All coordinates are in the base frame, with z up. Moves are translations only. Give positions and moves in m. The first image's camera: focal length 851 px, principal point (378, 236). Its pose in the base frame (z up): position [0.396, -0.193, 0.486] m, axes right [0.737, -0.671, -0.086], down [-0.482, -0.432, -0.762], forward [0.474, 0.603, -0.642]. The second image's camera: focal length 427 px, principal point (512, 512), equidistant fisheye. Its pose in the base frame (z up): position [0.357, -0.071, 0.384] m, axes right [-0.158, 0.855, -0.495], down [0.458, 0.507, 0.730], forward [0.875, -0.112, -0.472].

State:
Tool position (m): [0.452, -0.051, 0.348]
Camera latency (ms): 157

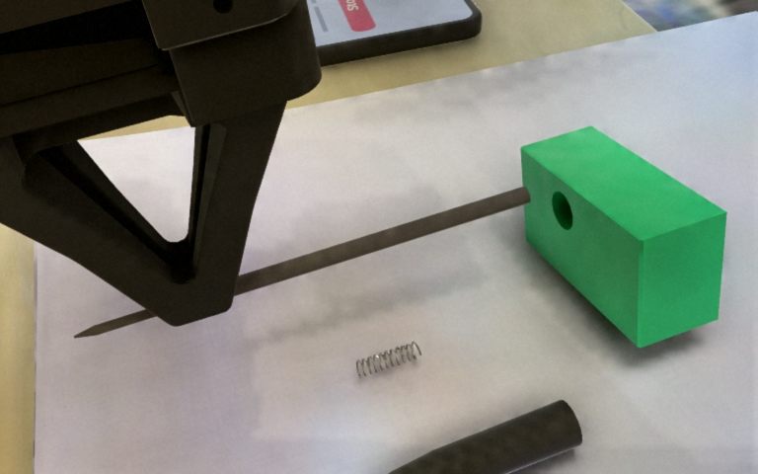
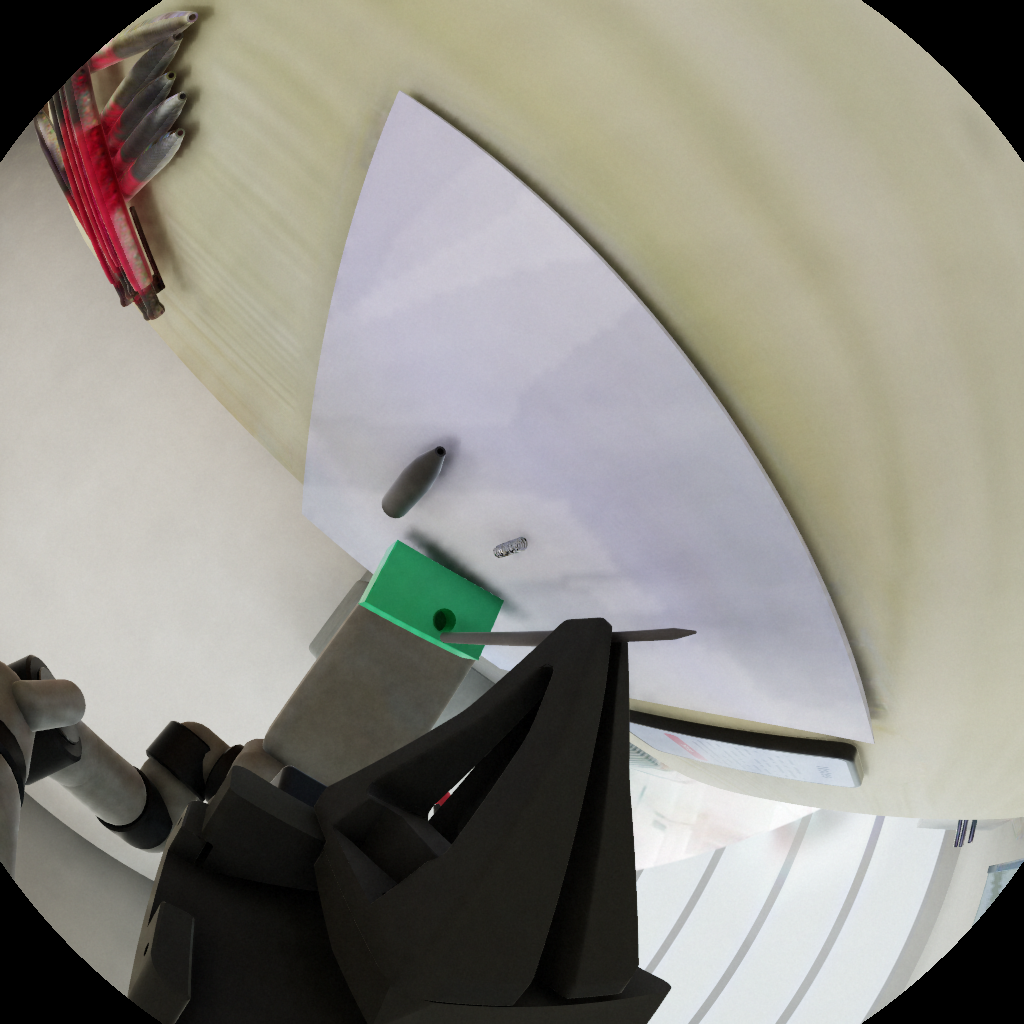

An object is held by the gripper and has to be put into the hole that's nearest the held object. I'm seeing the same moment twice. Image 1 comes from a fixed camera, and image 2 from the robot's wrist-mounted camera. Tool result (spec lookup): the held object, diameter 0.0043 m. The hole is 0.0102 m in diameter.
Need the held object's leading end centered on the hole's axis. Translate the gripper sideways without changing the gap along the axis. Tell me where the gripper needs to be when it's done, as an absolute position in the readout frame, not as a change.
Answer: [0.451, -0.052, 0.341]
